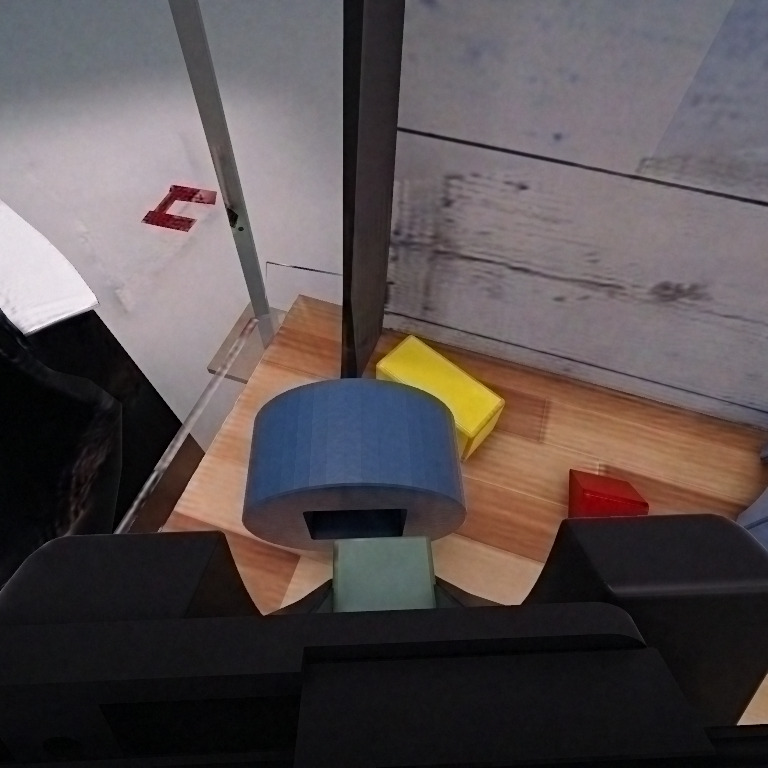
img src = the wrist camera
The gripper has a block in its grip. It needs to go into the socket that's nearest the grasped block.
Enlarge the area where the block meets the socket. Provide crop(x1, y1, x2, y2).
crop(210, 440, 520, 750)
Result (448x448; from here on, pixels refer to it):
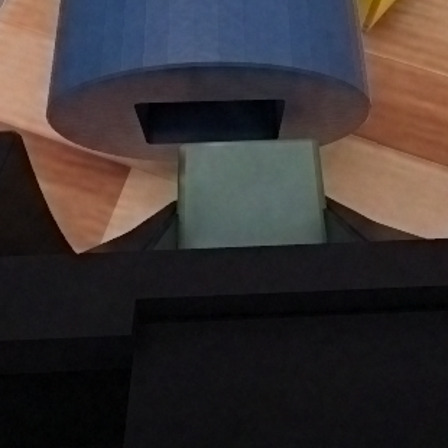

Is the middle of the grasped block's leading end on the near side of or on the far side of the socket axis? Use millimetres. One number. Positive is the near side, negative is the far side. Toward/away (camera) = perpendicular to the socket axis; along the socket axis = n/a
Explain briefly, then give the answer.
Leading end at (247, 163), socket at (211, 123)
Gap along the axis ≈ 9.9 mm
Pushed straight in, it lands at (245, 120)
Its miss has a component of 2.4 px to the near side
Scale that way ≈ 1.26 px/mm
Offset = 2.4 / 1.26 = 1.9 mm
=> 1.9

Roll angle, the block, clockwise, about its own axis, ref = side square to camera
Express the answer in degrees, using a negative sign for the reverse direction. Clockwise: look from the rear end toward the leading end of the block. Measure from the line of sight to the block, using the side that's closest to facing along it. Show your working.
Across its leading end, its midline runs from (180, 166) to (312, 161)
Square to the camera, that would run from (180, 166) to (313, 160)
So it's rolled about 2° clockwise
=> 2

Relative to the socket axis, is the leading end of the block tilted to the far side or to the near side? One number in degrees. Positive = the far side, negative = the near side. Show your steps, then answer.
If it were straight, the block would be seen about 77° from end-on
It's seen about 70° from end-on
Its rear end leans 77 - 70 = 7° to the near side, so its leading end points to the far side
=> 7

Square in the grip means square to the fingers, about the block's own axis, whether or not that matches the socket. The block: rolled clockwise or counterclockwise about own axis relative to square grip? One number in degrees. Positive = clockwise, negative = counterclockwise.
1
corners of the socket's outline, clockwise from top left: (131, 103), (286, 98), (277, 140), (147, 144)
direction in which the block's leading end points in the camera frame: [-0.04, -0.77, 0.64]
